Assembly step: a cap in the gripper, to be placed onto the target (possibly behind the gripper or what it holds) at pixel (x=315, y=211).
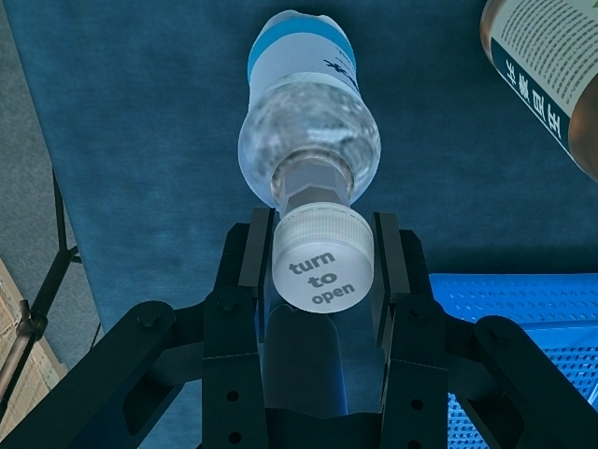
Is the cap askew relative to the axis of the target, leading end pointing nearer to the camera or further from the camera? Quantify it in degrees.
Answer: 0 degrees

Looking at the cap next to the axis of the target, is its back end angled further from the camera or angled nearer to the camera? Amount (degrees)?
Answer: 0 degrees

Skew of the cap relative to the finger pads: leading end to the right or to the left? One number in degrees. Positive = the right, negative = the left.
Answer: 0

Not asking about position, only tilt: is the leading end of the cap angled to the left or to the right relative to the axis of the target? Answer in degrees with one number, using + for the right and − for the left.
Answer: 4

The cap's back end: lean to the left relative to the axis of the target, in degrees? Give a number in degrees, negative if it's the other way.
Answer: 4

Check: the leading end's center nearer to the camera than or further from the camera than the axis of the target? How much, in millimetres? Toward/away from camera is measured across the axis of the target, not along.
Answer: Nearer, 8.2 mm

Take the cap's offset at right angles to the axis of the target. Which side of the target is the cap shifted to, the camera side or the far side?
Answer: The camera side, 8.2 mm.
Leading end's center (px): (323, 242)
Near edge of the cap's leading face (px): (319, 201)
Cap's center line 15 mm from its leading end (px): (322, 275)
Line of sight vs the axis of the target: 35 degrees
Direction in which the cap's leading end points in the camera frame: [0.04, -0.60, 0.80]
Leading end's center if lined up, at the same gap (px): (320, 263)
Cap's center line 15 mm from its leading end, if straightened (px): (326, 274)
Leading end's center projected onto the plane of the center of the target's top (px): (317, 192)
